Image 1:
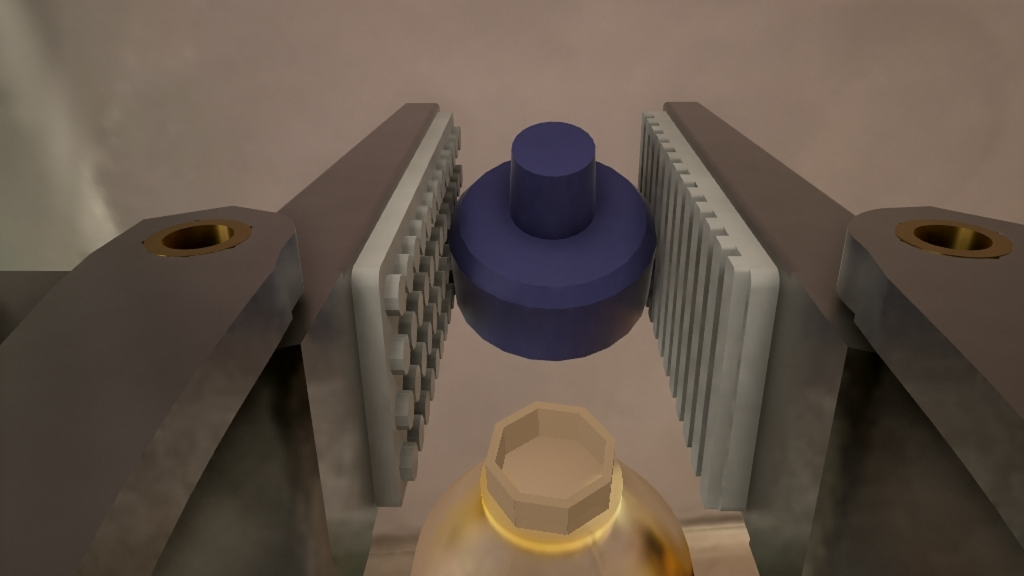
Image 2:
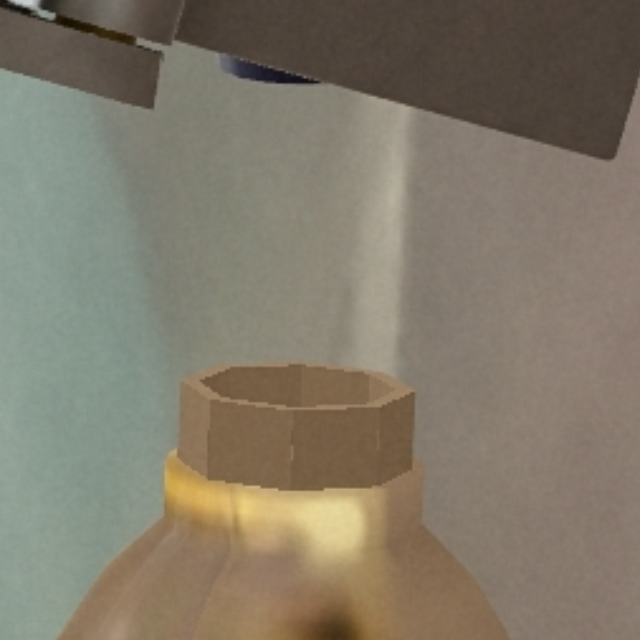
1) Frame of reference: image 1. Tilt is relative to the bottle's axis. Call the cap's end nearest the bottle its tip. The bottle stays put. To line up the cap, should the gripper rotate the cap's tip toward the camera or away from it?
Rotate the tip 10° toward the camera.
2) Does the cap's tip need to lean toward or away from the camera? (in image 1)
It needs to lean toward the camera.
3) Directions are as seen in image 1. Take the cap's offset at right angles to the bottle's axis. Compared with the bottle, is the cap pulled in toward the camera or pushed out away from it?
Pushed out
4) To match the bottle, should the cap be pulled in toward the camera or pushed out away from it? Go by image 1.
Pulled in
